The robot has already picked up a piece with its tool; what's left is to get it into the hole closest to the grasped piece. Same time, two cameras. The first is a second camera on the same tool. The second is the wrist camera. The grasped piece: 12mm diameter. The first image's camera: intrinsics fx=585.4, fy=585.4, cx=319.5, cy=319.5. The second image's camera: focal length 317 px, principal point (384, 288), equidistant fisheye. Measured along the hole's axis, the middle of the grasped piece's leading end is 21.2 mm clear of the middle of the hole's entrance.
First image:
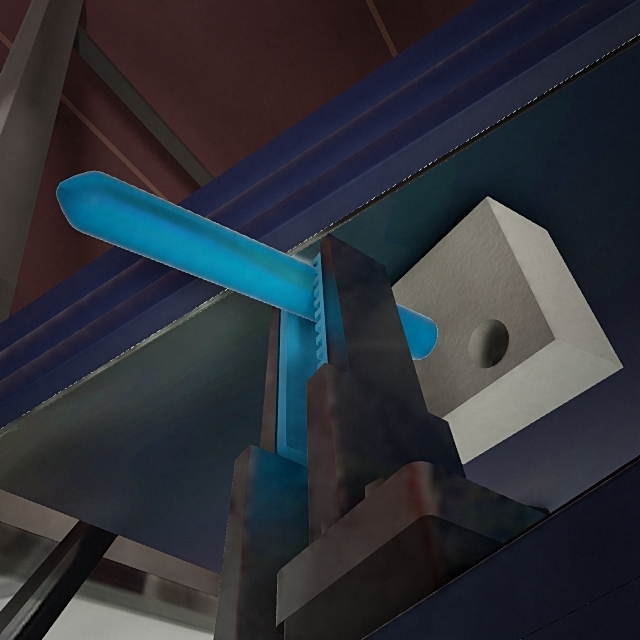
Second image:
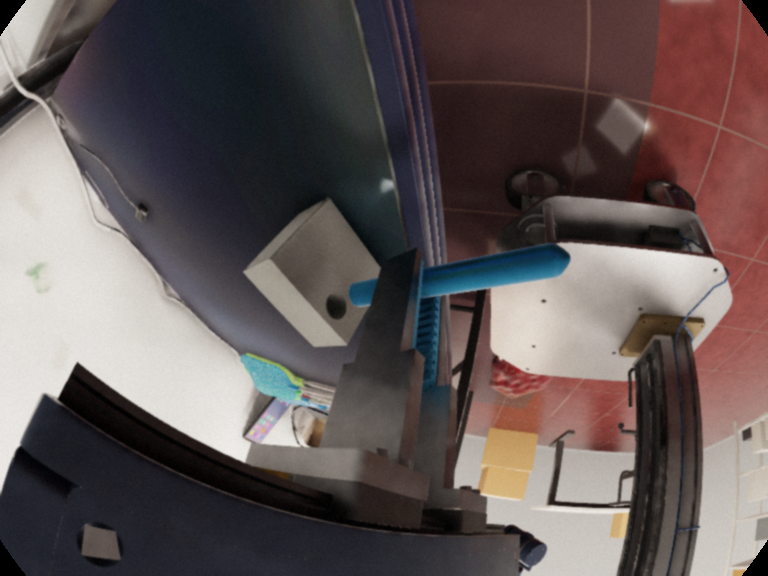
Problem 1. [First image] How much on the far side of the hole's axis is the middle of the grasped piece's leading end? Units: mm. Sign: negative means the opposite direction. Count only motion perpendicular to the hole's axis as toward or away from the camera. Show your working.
The first image: leading end at (421, 338), hole at (487, 343)
The second image: leading end at (357, 294), hole at (336, 306)
Let g be the gap along the axis, d the offset away from the first image's camera, and s the offset downward in the first image
s ≈ 5.1 mm
In the first image it looks 16.4 mm out along the axis: 0.68 g + 0.73 d - 0.02 s = 16.4
In the second image it looks -3.7 mm across the axis (down is positive): -0.98 d - 0.2 s = -3.7
Solving: g = 21.3 mm, d = 2.7 mm
Final answer: 2.7

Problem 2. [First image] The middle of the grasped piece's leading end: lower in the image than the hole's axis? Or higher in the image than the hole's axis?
Lower

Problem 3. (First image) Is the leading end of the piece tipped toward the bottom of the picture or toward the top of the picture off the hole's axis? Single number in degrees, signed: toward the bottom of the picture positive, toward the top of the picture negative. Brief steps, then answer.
Leading end at (421, 338)
50 mm back along its center line: (265, 274)
If it were straight, that would be at (261, 281)
The difference has a component of 8.7 px toward the top of the picture
At about 4.45 px/mm, that's 8.7 / 4.45 = 2.0 mm
Its rear end leans asin(2.0 / 50) = 2° that way, so its leading end points toward the bottom of the picture
Final answer: 2

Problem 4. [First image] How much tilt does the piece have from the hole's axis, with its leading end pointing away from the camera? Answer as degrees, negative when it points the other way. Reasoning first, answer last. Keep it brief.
Leading end at (421, 338)
50 mm back along its center line: (265, 274)
If it were straight, that would be at (261, 281)
The difference has a component of 1.4 px nearer to the camera
At about 1.86 px/mm, that's 1.4 / 1.86 = 0.8 mm
Its rear end leans asin(0.8 / 50) = 1° that way, so its leading end points further from the camera
Final answer: 1
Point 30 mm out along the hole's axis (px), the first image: (410, 314)
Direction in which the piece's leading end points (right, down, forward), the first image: [0.79, 0.31, 0.53]
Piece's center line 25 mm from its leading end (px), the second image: (399, 287)
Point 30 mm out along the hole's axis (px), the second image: (378, 298)
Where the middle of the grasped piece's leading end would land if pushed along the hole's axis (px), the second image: (328, 300)
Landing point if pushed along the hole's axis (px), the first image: (474, 357)
